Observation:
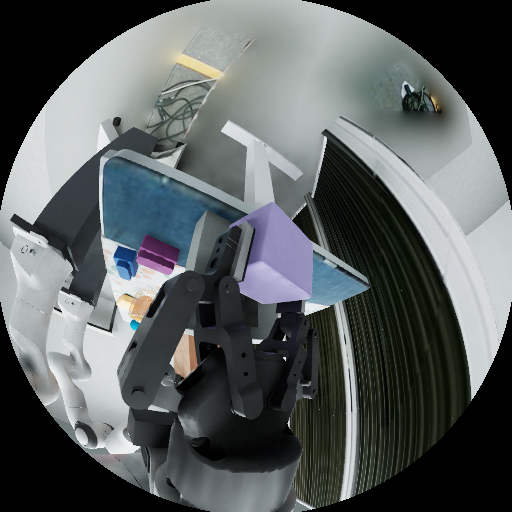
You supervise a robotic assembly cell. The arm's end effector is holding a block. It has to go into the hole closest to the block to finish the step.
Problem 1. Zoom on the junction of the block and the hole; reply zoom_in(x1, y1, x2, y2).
zoom_in(110, 170, 310, 370)
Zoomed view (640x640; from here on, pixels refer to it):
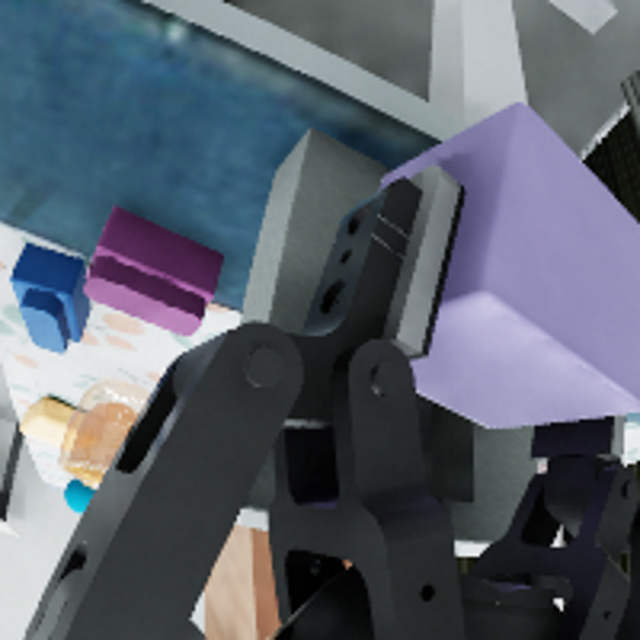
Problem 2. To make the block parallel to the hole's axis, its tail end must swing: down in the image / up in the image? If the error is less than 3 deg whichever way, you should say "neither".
Up
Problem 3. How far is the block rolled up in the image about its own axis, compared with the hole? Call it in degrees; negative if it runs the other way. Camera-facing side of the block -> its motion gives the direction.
6
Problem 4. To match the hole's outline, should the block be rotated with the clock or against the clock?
against
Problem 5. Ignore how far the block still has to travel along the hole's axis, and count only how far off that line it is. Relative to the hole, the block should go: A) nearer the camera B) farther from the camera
B
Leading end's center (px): (435, 308)
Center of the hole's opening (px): (401, 412)
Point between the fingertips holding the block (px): (512, 276)
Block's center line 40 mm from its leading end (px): (567, 268)
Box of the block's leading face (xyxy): [323, 179, 515, 430]
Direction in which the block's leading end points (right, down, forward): [-0.72, 0.25, 0.65]
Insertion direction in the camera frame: [-0.65, 0.44, 0.62]
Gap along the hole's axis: 37.6 mm
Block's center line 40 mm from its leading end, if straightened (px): (554, 231)
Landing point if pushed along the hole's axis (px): (357, 359)
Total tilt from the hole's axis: 12 deg
